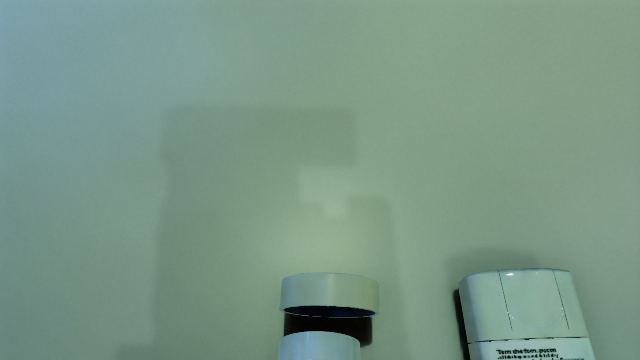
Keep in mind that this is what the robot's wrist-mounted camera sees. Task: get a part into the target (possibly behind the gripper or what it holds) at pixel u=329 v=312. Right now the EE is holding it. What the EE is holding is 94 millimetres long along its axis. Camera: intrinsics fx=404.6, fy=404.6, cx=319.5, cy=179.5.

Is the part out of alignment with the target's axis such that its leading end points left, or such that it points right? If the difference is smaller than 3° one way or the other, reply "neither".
neither

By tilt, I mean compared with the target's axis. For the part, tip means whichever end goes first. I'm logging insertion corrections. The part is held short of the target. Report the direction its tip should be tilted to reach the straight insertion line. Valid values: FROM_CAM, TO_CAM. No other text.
TO_CAM

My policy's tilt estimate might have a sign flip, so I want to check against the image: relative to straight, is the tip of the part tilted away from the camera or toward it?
The tip is tilted away from the camera.

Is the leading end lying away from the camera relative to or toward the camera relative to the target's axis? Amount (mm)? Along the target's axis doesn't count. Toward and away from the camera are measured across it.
Hard to tell from this view: probably between 6 mm toward and 8 mm away. I'd look again from closer, or from another side.

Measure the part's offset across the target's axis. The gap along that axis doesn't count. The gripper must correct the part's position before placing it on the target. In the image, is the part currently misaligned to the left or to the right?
To the left

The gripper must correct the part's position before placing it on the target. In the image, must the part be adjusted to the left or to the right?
To the right

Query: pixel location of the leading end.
[319, 343]

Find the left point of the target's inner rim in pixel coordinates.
[283, 310]

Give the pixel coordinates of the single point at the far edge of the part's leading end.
[319, 354]

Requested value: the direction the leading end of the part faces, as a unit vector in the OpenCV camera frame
[0.02, -0.79, 0.61]

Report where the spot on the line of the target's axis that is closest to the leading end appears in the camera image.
[328, 344]

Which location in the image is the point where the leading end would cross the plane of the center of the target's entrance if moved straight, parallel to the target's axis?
[320, 312]
